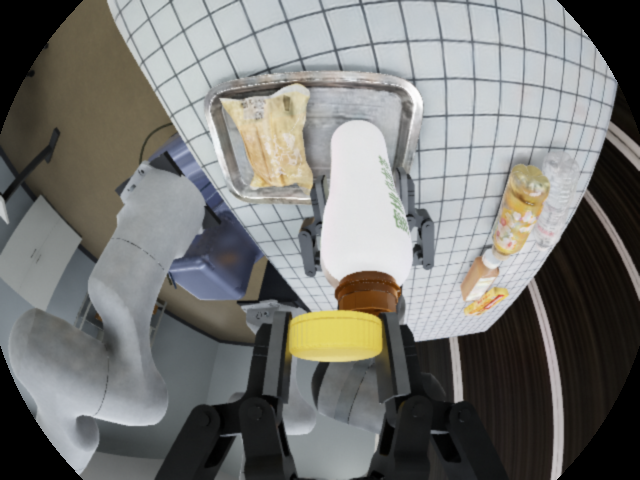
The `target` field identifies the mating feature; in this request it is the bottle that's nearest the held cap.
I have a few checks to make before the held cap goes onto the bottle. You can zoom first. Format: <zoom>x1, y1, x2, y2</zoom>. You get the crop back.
<zoom>190, 200, 430, 440</zoom>
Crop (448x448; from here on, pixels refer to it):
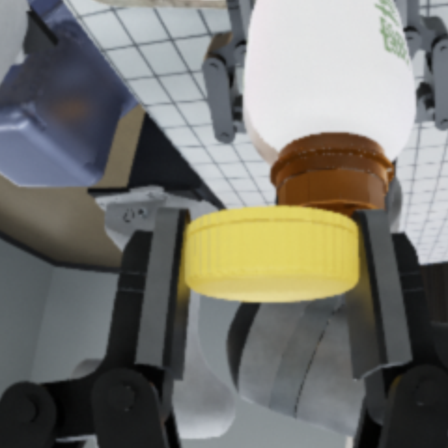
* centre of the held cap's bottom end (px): [271, 234]
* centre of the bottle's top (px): [332, 221]
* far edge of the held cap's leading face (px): [276, 254]
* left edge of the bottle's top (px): [277, 221]
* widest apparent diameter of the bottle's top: 109 px
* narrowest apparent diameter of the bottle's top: 37 px
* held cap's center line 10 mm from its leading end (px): [271, 275]
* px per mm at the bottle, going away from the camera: 1.1
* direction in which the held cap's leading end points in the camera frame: [0.03, -0.79, 0.61]
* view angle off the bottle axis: 70 deg

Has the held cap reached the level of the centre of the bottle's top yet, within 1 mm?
no
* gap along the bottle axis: 14.7 mm
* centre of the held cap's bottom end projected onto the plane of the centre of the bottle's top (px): [275, 178]

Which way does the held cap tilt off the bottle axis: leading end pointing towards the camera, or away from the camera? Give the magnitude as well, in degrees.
2 deg towards

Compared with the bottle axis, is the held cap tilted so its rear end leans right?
yes

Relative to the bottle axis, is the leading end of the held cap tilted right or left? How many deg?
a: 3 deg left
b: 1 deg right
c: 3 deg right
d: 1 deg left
a

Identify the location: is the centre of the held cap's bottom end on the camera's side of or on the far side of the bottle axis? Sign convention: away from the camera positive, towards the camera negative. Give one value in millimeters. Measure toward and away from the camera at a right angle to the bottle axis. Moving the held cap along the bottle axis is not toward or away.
-30.9

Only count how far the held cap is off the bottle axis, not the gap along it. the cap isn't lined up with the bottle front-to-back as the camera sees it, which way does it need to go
back, away from the camera
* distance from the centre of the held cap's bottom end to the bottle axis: 34.8 mm
